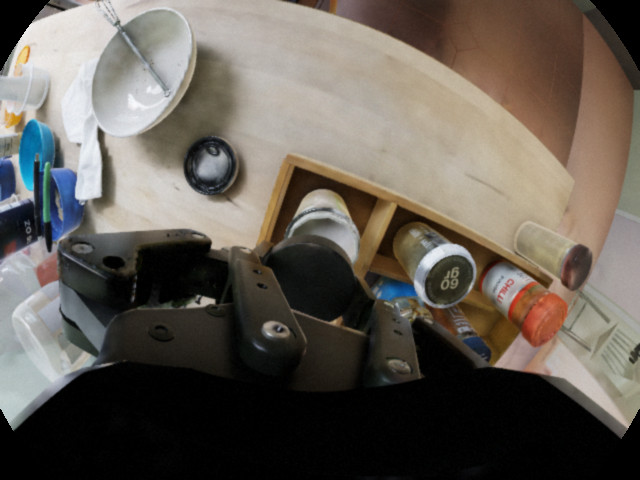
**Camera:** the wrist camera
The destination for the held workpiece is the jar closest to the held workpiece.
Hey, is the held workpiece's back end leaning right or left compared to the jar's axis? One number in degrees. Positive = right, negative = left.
-0.3
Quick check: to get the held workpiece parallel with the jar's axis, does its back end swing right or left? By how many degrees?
0.3° right
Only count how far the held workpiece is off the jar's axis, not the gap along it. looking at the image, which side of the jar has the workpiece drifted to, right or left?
left
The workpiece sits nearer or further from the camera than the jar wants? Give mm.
Further, 9 mm.
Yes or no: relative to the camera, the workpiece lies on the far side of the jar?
Yes
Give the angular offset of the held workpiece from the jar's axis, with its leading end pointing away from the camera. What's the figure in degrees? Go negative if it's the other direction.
-0.9
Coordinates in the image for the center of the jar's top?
(321, 251)
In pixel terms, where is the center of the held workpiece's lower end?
(308, 277)
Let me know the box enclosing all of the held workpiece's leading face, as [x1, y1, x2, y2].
[263, 233, 354, 314]
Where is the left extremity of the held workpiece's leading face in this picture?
(263, 273)
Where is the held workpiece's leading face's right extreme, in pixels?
(354, 280)
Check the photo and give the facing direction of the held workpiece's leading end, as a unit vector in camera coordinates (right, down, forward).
[0.02, -0.34, 0.94]
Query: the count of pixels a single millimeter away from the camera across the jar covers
1.6
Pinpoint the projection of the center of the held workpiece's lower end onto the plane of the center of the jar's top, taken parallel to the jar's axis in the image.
(309, 265)
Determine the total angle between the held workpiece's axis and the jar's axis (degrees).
1.0
